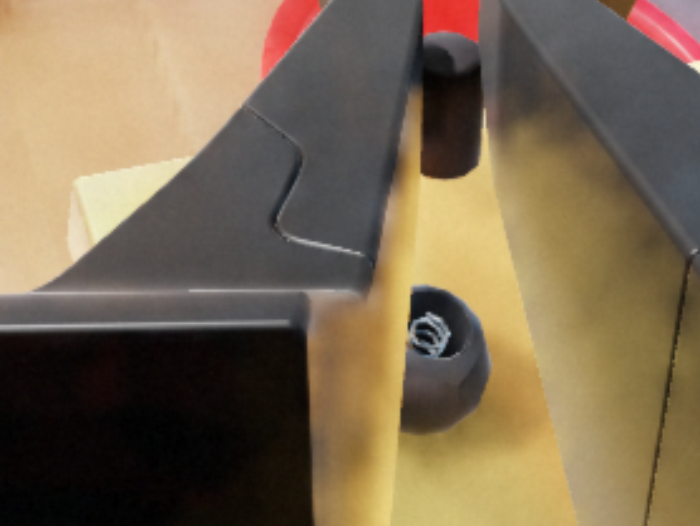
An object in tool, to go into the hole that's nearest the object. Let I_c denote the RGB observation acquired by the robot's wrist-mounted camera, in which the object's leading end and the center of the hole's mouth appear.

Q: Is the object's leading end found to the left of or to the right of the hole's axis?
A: Left
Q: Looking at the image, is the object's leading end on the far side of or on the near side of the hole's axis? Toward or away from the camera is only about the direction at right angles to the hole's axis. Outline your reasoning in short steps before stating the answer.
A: Lower end at [442, 157], hole at [433, 323]
Gap along the axis ≈ 35.7 mm
Pushed straight in, it lands at [369, 363]
Its miss has a component of 61.9 px to the near side
Scale that way ≈ 7.01 px/mm
Offset = 61.9 / 7.01 = 8.8 mm
Final answer: Near side
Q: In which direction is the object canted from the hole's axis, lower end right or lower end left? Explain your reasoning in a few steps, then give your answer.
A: Lower end at [442, 157]
10 mm back along its center line: [445, 74]
If it were straight, that would be at [467, 85]
The difference has a component of 25.0 px left
At about 10.57 px/mm, that's 25.0 / 10.57 = 2.4 mm
Its upper end leans asin(2.4 / 10) = 14° that way, so its lower end points right
Final answer: Right
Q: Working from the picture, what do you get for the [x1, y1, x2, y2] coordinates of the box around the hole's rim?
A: [397, 292, 469, 357]
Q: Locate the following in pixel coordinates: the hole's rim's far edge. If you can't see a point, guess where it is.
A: [443, 295]
